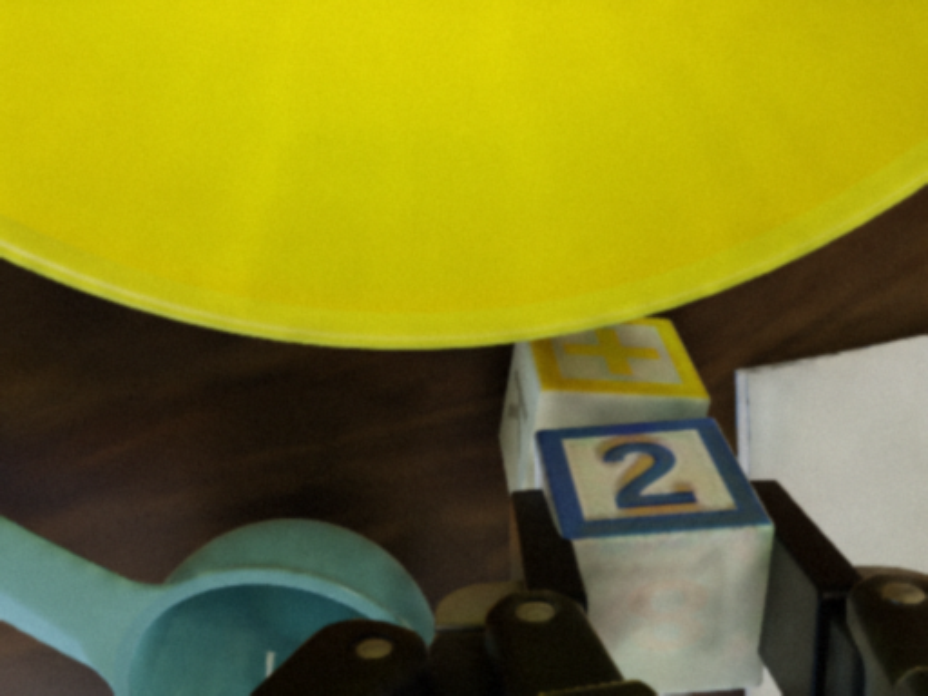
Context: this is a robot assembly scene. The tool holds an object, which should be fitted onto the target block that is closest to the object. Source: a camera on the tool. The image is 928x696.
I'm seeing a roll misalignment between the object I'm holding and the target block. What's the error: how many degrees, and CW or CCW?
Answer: 10.1° CCW
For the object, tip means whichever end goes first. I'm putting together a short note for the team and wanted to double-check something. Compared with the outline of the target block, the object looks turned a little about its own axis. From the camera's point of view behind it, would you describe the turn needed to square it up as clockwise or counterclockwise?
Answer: Clockwise
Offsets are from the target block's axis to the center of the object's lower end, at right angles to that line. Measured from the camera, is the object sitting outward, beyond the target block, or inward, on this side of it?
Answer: Outward
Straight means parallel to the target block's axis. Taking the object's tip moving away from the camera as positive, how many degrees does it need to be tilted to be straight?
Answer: -5.0°
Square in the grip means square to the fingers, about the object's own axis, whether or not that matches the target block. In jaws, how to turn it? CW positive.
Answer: +2.8°
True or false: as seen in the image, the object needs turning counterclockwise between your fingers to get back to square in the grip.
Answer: False
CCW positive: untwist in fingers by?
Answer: -2.8°
